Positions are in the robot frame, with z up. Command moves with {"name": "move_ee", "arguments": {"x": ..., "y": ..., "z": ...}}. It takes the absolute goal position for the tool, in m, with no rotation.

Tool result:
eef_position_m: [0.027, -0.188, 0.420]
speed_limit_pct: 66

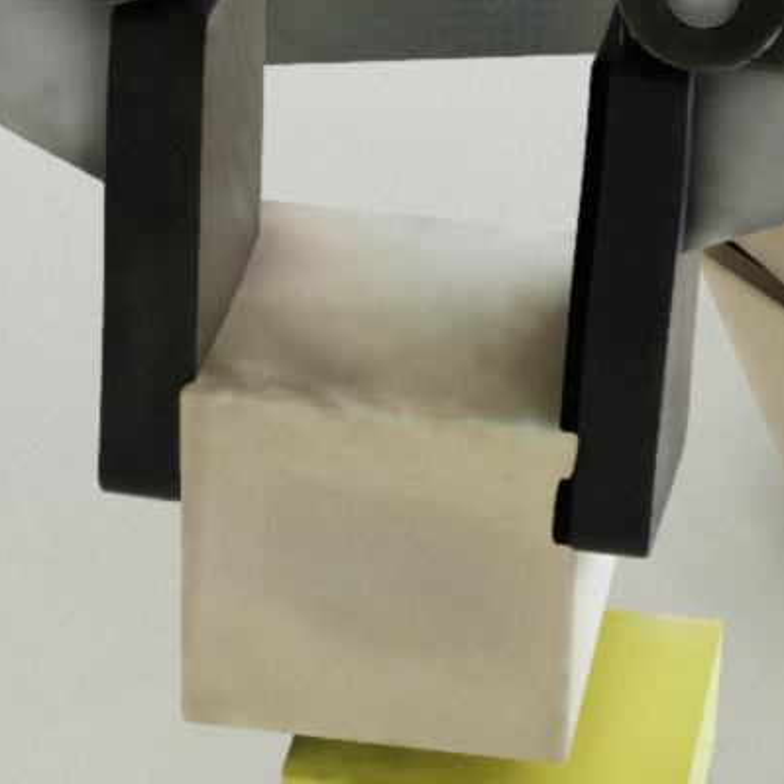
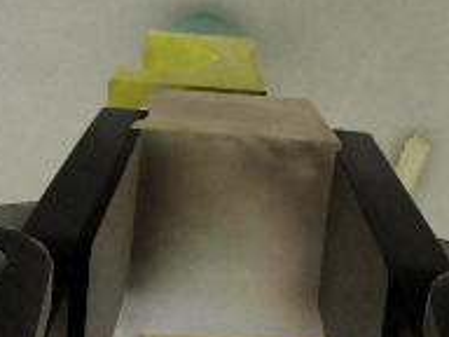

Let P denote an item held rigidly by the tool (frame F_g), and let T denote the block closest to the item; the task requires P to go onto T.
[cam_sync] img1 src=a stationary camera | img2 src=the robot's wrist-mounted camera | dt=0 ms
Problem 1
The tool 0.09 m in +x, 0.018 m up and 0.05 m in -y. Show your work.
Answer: Now at [0.027, -0.188, 0.420]
Move by [0.090, -0.050, 0.018]
x: 0.027 + 0.090 = 0.117
y: -0.188 - 0.050 = -0.238
z: 0.420 + 0.018 = 0.438
=> {"name": "move_ee", "arguments": {"x": 0.117, "y": -0.238, "z": 0.438}}
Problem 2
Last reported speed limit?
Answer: 66%
